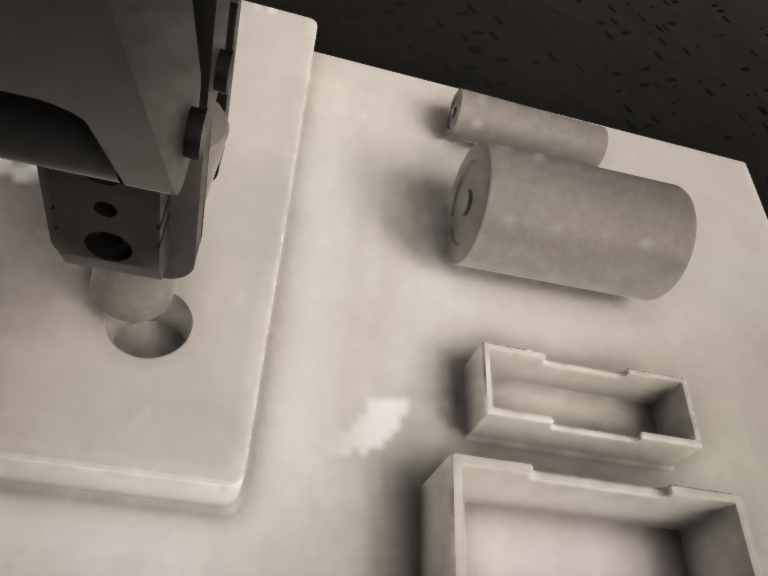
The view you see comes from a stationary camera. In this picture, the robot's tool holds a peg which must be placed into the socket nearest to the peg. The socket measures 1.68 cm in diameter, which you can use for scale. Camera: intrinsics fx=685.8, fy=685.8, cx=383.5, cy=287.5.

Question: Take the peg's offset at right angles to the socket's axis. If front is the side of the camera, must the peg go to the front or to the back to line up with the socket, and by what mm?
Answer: To the front, 6.4 mm.

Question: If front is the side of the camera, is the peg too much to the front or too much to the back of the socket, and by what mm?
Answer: Too much to the back, 6.4 mm.

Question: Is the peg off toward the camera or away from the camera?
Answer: away from the camera

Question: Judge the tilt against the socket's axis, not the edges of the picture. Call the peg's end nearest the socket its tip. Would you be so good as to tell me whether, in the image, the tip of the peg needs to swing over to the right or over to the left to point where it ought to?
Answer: It needs to swing 9° over to the right.

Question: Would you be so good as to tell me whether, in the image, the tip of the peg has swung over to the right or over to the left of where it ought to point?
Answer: It has swung 9° over to the left.

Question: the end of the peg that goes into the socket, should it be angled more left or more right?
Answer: right

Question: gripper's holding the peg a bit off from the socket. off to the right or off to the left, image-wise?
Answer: to the left

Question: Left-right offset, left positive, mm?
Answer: 3.2 mm
